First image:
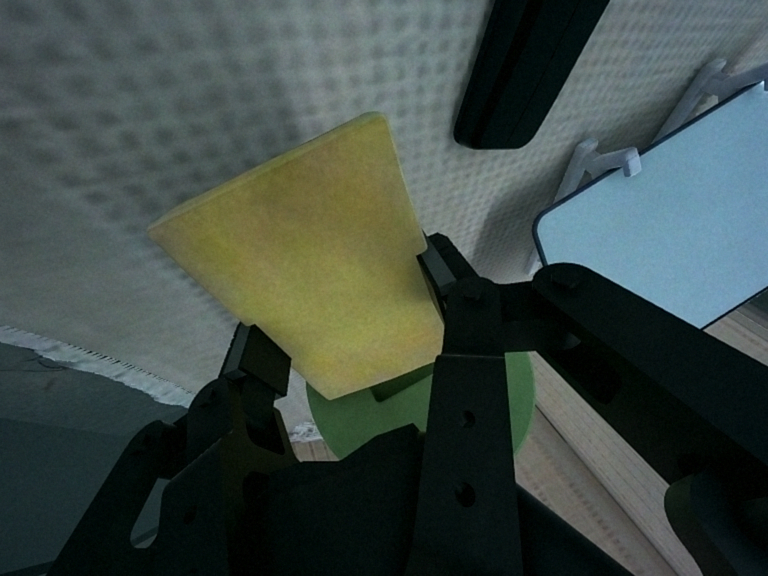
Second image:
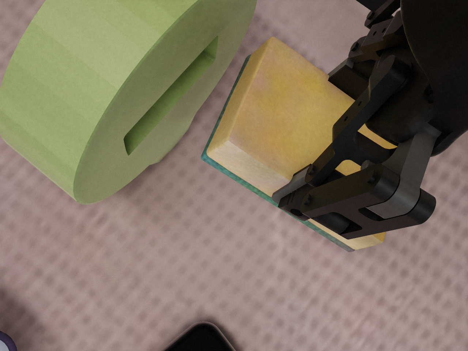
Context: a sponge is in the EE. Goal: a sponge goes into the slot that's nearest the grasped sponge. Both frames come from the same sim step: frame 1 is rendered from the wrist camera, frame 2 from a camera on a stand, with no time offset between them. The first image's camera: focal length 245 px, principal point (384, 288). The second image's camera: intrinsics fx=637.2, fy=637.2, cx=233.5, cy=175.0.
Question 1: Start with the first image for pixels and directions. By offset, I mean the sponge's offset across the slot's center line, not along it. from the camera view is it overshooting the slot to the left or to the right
to the left
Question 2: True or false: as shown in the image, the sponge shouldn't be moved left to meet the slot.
True
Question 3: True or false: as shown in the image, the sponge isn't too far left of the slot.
False
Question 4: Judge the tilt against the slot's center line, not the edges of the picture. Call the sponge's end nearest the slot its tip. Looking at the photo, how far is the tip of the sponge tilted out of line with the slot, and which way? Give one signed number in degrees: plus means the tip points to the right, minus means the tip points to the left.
21.6°
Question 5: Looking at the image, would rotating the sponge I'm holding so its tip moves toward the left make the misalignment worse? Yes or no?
No
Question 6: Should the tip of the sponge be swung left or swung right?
It should be swung left.
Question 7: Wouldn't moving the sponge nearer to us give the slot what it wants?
No
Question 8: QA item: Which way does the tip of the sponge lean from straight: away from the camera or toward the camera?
The tip leans 10.7° toward the camera.
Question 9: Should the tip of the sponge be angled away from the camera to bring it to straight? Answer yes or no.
yes
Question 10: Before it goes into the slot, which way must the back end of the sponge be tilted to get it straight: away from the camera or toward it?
The back end must be tilted 10.7° toward the camera.
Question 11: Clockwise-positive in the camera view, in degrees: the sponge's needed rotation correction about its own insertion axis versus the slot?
-15.1°
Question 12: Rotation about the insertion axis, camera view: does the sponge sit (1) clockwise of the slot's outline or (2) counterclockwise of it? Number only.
1
